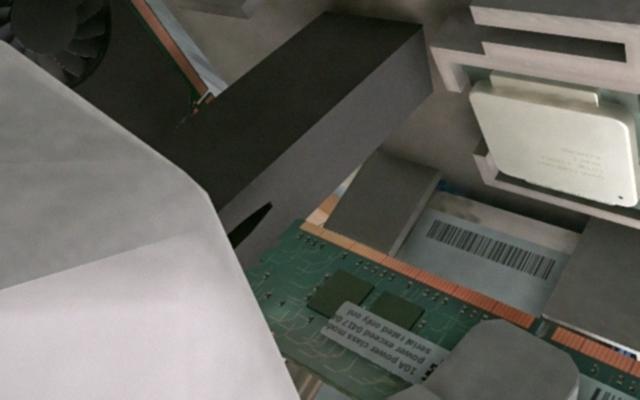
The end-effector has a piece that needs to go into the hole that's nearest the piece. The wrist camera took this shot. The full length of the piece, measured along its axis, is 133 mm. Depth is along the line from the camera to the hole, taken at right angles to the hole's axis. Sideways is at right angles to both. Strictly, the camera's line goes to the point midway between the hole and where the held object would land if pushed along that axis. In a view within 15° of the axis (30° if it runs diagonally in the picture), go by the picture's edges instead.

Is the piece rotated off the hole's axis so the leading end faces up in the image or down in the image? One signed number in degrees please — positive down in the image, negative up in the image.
-1
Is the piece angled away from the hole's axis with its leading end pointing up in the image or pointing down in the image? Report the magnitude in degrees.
1 degree up
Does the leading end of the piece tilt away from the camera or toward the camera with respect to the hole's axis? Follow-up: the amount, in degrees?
3 degrees toward
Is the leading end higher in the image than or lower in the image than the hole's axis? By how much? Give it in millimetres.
0 mm
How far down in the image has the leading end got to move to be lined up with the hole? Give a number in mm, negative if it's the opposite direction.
0
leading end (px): (255, 262)
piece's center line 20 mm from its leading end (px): (323, 297)
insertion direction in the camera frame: [-0.74, -0.27, 0.61]
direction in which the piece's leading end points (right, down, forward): [-0.76, -0.30, 0.57]
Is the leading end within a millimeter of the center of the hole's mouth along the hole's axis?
no
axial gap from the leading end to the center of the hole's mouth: 10 mm
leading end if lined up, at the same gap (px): (256, 261)
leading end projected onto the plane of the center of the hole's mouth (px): (225, 248)
